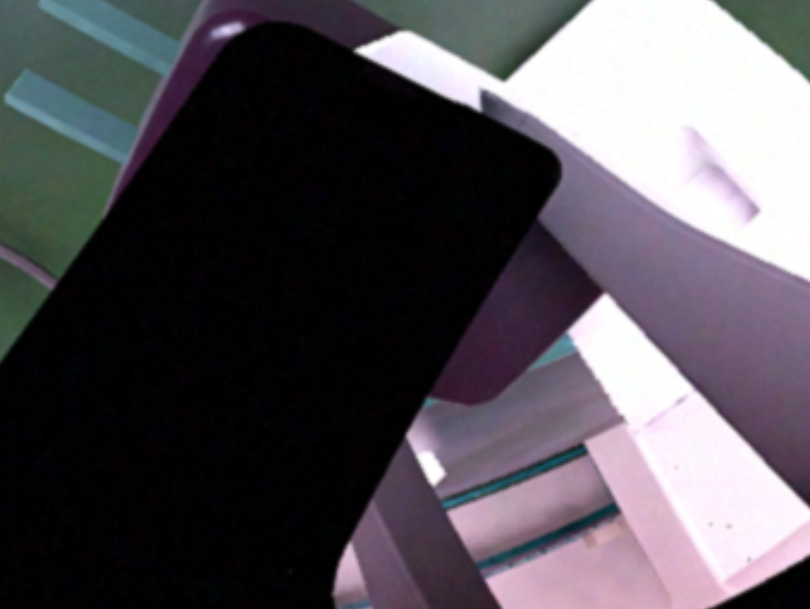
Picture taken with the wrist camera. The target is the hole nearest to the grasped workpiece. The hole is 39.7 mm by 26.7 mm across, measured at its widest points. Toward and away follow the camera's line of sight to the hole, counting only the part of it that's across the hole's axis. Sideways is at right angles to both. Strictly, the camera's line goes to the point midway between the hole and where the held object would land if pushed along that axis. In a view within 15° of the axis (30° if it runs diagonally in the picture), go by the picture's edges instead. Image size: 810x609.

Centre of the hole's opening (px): [653, 225]
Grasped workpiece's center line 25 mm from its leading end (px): [403, 221]
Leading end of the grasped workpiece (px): [541, 277]
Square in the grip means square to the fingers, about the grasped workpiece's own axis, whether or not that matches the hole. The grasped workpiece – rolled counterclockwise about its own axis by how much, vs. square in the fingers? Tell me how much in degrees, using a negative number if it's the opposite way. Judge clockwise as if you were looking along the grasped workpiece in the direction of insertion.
0.7
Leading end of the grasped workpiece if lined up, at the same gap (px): [580, 169]
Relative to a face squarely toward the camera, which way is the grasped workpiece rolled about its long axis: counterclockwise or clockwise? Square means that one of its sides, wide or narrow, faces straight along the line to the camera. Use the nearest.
Clockwise
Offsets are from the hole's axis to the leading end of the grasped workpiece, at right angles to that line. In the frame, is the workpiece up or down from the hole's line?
It's down from the line in the frame.
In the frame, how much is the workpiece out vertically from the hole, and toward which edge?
17.4 mm, toward the bottom edge
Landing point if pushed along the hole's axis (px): [624, 308]
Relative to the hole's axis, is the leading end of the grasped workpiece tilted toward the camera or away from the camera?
Toward
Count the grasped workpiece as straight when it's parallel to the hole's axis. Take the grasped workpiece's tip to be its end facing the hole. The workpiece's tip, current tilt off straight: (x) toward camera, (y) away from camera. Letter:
x
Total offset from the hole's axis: 1.78 cm
